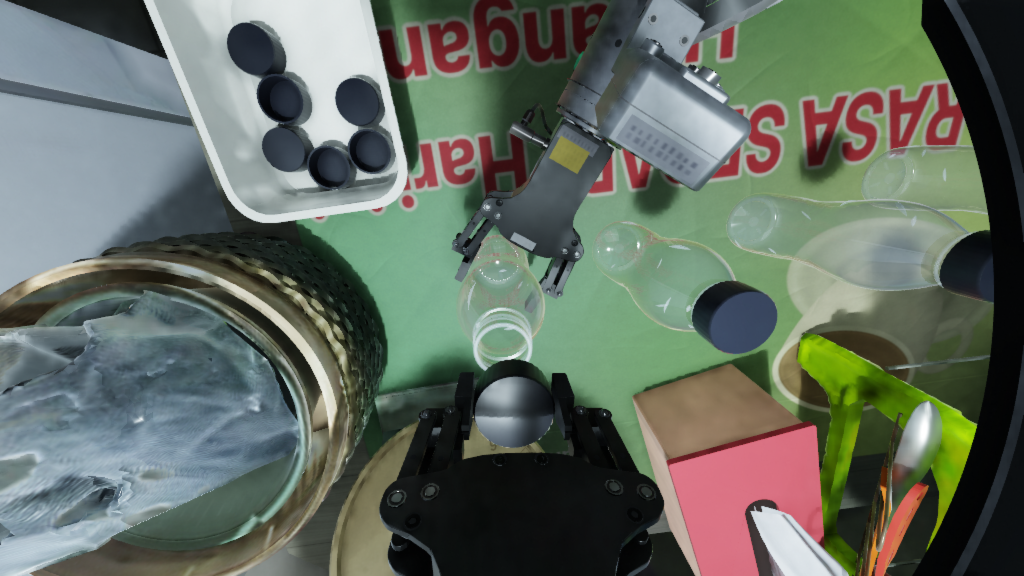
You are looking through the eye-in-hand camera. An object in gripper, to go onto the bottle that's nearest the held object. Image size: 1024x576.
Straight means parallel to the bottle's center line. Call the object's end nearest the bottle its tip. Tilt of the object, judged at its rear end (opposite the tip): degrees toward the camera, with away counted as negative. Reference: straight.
6.1°
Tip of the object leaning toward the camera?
No
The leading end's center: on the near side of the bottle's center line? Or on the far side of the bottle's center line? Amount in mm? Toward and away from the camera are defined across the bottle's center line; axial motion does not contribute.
far side, 17 mm
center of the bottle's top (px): [503, 350]
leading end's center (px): [512, 394]
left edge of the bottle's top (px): [473, 353]
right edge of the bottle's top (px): [532, 348]
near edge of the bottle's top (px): [501, 323]
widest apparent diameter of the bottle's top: 59 px
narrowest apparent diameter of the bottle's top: 52 px
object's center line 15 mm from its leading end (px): [514, 409]
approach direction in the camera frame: [-0.05, -0.31, 0.95]
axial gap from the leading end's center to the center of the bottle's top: 17 mm
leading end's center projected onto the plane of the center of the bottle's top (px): [511, 376]
